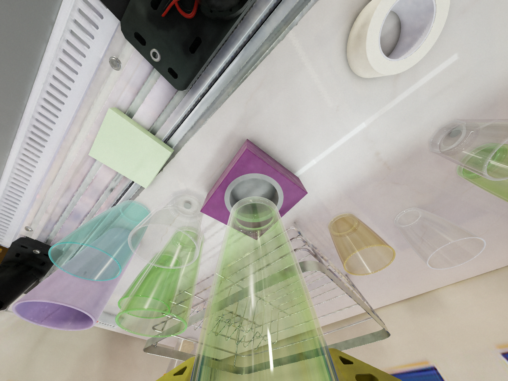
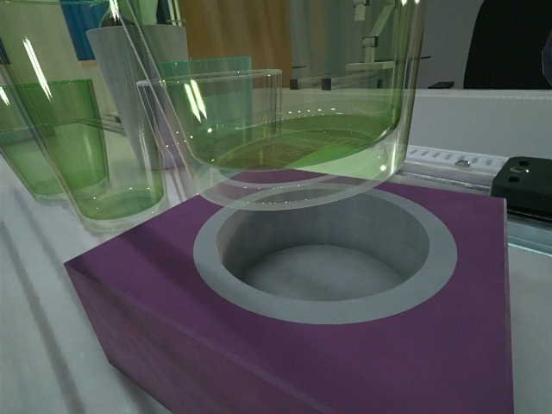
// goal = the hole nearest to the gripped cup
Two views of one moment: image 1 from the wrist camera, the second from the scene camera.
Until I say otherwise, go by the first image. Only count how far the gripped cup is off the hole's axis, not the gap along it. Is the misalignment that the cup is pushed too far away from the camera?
Yes

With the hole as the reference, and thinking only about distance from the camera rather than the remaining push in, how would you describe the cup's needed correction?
Closer to the camera

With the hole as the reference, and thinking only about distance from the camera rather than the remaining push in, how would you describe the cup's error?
Further from the camera than the target

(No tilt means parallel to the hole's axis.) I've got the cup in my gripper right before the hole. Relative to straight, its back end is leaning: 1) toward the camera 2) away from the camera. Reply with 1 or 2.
2
